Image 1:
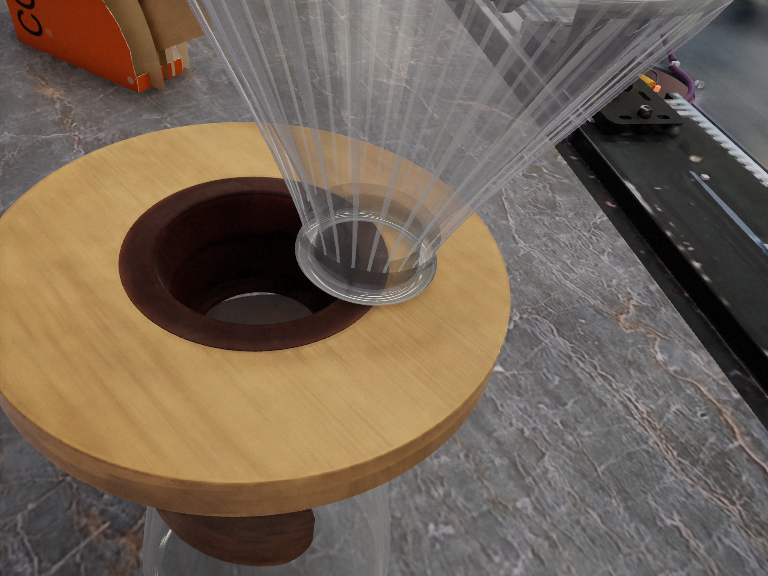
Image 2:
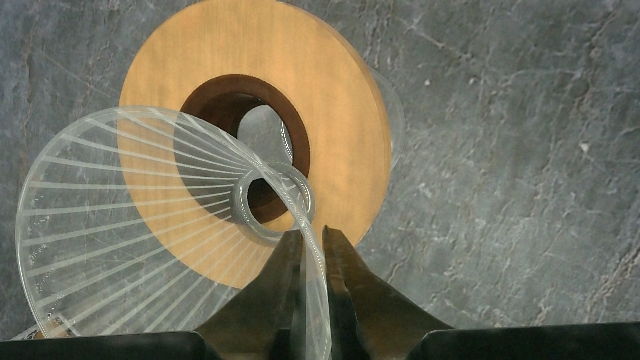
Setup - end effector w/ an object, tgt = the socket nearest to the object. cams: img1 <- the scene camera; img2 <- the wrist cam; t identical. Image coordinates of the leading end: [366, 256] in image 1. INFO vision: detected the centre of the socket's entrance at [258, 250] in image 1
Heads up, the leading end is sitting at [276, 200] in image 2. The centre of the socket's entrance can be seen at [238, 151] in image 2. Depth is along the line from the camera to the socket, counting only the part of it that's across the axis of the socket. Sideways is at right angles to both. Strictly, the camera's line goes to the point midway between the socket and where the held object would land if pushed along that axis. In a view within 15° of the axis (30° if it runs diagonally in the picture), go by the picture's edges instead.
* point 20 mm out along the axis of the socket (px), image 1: [258, 179]
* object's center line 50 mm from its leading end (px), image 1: [405, 54]
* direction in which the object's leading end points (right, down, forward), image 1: [-0.16, 0.71, 0.68]
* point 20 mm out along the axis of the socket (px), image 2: [212, 161]
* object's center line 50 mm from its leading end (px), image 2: [213, 247]
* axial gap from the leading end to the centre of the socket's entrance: 1 mm
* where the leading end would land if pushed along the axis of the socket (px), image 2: [278, 200]
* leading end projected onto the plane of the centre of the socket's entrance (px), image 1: [365, 260]

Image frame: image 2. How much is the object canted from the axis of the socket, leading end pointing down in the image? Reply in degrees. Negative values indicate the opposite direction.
-2

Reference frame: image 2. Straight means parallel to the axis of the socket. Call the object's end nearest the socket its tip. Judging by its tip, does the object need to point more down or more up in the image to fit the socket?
down

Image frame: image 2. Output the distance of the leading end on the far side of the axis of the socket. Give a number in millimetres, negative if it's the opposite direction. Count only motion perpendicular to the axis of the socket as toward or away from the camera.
-7

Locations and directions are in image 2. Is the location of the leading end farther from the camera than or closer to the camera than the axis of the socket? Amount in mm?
closer, 7 mm

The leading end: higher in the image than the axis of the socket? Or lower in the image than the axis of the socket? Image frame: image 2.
lower

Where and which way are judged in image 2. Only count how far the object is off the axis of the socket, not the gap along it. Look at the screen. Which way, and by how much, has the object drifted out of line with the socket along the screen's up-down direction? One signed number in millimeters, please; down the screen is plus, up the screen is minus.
+24 mm

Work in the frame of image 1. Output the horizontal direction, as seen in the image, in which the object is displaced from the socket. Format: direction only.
right

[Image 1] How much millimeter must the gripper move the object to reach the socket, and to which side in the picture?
25 mm to the left
